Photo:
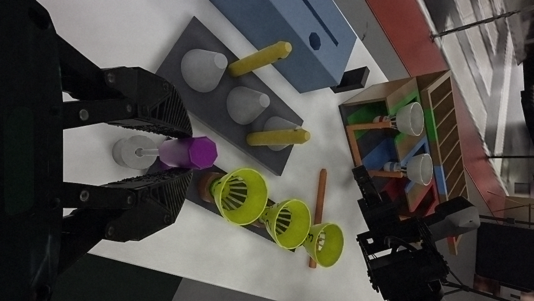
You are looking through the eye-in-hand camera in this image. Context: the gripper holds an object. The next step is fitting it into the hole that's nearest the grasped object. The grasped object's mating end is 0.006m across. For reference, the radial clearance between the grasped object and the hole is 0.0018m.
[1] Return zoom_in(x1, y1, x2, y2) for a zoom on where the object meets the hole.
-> zoom_in(90, 110, 190, 210)
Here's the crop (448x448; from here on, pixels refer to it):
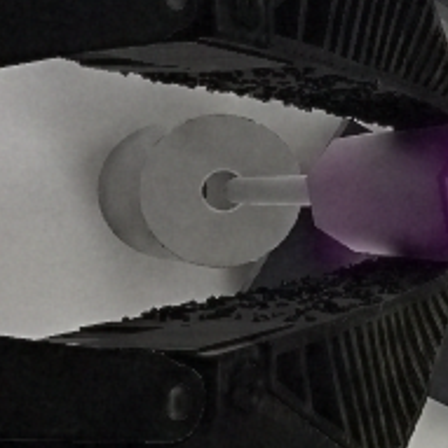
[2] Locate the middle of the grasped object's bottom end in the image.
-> (236,190)
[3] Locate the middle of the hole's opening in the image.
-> (223,190)
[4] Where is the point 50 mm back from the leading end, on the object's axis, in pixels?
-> (306,190)
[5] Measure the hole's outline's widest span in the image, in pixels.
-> 42 px
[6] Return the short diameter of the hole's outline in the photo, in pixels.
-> 39 px
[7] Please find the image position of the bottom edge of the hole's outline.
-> (223,210)
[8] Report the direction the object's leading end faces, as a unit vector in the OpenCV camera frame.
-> [-0.63, 0.00, 0.78]
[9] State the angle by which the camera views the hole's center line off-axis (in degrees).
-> 14.7°
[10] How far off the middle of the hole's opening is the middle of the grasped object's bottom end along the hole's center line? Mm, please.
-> Hard to tell from nearly end-on: about 0 to 31 mm. A look from the side would help.
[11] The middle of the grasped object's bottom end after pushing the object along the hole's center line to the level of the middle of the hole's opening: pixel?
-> (216,190)
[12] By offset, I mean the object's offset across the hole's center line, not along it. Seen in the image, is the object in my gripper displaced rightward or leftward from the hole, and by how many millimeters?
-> Leftward, 2 mm
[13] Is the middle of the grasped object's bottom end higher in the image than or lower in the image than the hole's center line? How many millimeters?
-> 0 mm
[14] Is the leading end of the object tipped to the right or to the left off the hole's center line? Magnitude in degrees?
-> Right, 0.6°
